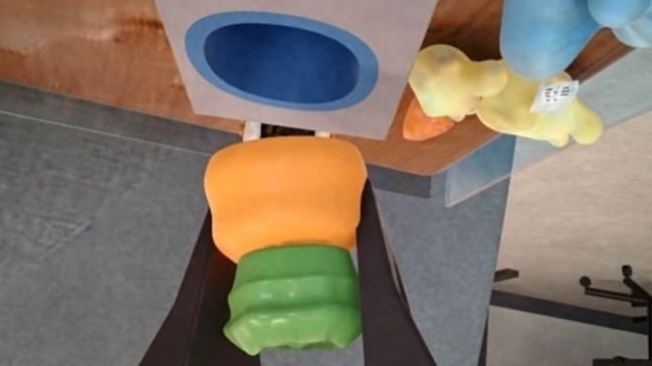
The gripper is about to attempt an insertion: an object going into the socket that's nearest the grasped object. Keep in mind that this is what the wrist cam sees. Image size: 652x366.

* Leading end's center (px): (285, 162)
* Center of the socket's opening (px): (282, 67)
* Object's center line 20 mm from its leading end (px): (290, 246)
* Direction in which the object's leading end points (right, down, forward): [-0.06, -0.95, 0.31]
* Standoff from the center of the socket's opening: 24 mm
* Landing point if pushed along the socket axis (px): (300, 71)
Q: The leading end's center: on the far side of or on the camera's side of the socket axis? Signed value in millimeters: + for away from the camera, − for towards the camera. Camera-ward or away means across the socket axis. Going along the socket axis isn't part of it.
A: 0
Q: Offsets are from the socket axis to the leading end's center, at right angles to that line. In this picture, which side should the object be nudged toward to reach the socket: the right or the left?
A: It should be nudged toward the left.
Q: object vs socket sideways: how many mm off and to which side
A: 5 mm, right
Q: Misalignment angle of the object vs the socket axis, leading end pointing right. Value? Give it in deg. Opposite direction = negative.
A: -12.2
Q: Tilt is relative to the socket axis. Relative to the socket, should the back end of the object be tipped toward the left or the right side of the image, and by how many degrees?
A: Toward the left side, 12.2 degrees
